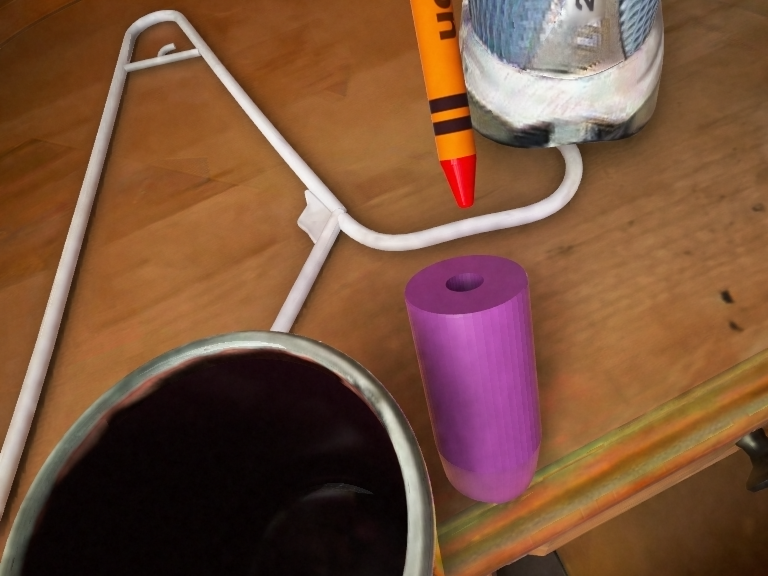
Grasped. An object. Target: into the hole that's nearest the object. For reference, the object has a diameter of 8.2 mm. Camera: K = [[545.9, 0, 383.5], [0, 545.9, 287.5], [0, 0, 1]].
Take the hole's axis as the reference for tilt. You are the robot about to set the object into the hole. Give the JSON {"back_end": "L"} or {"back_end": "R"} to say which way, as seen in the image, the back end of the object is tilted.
{"back_end": "L"}
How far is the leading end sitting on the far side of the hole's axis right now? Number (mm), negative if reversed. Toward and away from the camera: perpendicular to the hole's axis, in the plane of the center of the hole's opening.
1.4
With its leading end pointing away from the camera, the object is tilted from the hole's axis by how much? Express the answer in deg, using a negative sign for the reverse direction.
-11
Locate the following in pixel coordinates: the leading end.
[466, 207]
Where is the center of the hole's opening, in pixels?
[464, 282]
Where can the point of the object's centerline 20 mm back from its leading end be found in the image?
[450, 115]
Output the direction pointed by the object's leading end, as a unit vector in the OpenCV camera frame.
[0.21, 0.94, 0.27]
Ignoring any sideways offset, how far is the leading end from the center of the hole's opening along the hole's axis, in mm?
17.9 mm
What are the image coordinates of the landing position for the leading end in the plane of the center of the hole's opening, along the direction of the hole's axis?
[476, 277]
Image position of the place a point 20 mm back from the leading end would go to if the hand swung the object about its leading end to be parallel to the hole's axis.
[453, 116]
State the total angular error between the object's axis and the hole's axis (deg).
11
